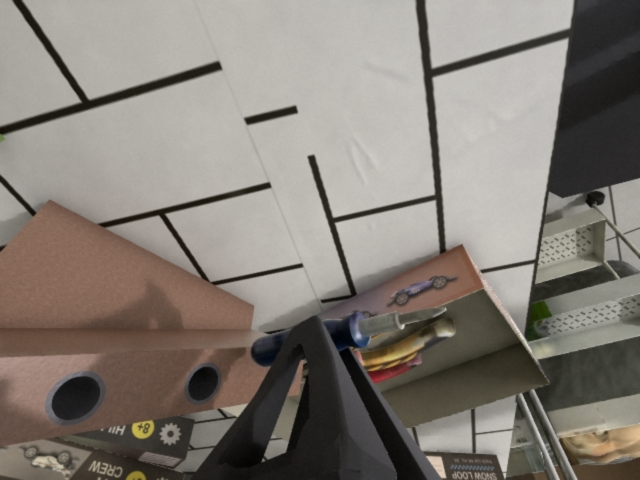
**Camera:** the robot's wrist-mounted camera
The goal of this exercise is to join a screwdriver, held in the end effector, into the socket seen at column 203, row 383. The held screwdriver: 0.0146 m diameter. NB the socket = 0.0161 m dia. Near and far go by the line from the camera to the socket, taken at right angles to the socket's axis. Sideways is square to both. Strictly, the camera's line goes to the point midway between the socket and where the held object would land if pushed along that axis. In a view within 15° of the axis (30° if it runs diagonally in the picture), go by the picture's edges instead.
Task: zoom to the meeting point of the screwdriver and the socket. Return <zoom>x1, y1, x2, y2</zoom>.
<zoom>150, 270, 310, 430</zoom>
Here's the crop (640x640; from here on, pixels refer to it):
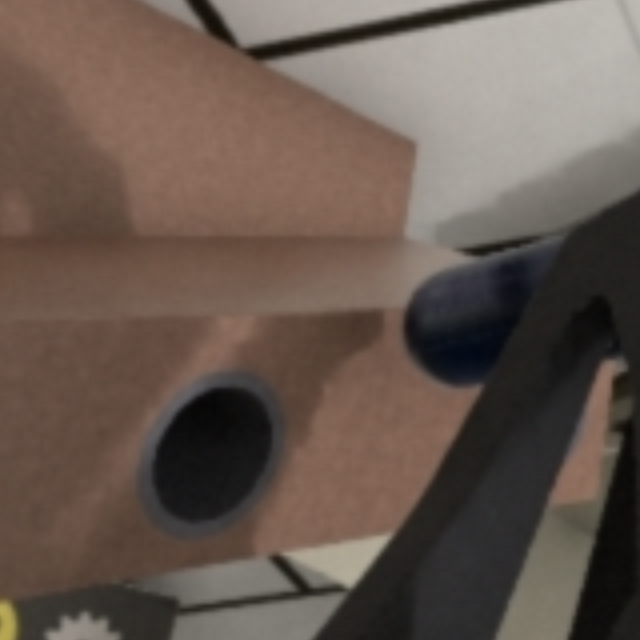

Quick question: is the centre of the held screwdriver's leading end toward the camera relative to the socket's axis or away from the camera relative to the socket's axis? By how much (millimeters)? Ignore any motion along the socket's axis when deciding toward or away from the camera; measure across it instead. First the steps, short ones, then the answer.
Leading end at [431, 333], socket at [214, 453]
Gap along the axis ≈ 15.6 mm
Pushed straight in, it lands at [356, 306]
Its miss has a component of 65.9 px away from the camera
Scale that way ≈ 6.32 px/mm
Offset = 65.9 / 6.32 = 10.4 mm
Answer: Away, 10.4 mm

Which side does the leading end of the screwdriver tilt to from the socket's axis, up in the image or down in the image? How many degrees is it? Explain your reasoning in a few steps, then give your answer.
Leading end at [431, 333]
10 mm back along its center line: [484, 320]
If it were straight, that would be at [483, 351]
The difference has a component of 28.1 px up in the image
At about 8.76 px/mm, that's 28.1 / 8.76 = 3.2 mm
Its tail end leans asin(3.2 / 10) = 19° that way, so its leading end points down in the image
Answer: Down, 19°

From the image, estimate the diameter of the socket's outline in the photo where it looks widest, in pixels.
147 px

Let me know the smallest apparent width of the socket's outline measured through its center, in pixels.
105 px

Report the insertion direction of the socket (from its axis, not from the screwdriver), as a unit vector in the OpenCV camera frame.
[-0.74, -0.02, 0.67]

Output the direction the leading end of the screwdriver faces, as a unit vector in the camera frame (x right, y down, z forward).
[-0.73, 0.33, 0.60]

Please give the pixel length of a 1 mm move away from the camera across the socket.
6.7

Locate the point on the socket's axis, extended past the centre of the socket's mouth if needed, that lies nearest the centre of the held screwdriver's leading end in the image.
[287, 491]
